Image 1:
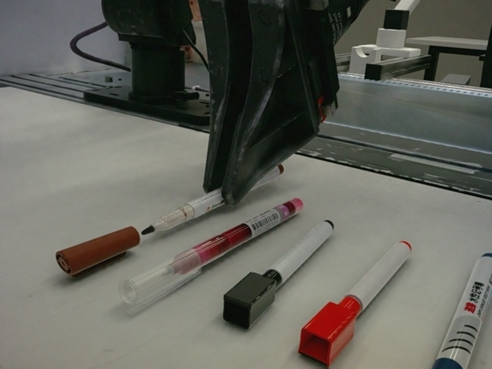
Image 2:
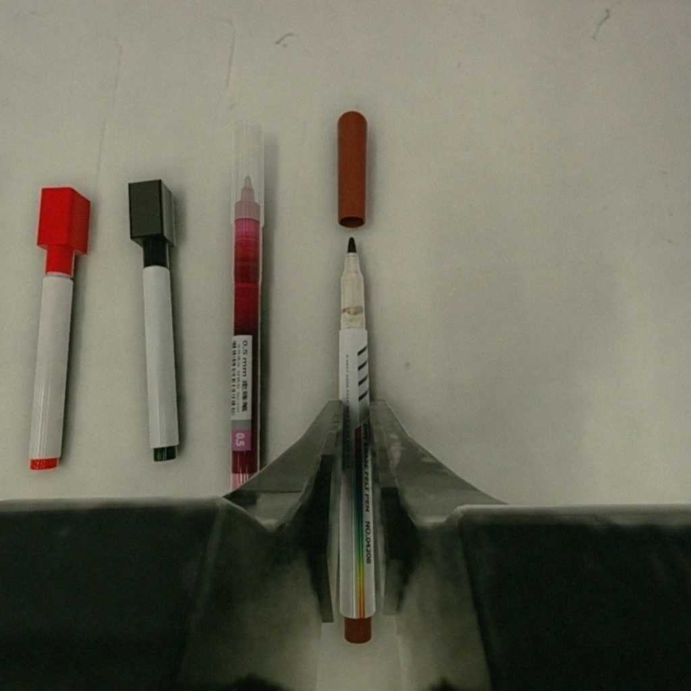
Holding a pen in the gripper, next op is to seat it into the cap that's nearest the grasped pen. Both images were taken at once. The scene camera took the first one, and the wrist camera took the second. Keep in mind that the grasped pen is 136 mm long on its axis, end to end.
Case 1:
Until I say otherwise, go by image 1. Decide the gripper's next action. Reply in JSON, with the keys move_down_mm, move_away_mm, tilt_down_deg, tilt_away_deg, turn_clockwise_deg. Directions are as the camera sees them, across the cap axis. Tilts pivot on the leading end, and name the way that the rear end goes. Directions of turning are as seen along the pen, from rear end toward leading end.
{"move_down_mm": -0.4, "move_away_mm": -0.2, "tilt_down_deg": 3, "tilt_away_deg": 1, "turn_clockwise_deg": 0}
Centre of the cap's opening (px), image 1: (133,236)
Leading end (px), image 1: (141,233)
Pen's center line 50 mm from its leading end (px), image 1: (203,204)
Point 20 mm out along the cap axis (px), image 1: (161,224)
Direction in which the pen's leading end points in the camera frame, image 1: [-0.58, 0.27, -0.77]
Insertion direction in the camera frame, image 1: [-0.59, 0.22, -0.77]
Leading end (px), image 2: (351,237)
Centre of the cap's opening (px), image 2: (351,222)
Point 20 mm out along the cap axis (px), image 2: (351,273)
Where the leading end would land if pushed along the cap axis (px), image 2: (351,223)
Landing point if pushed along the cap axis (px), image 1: (133,237)
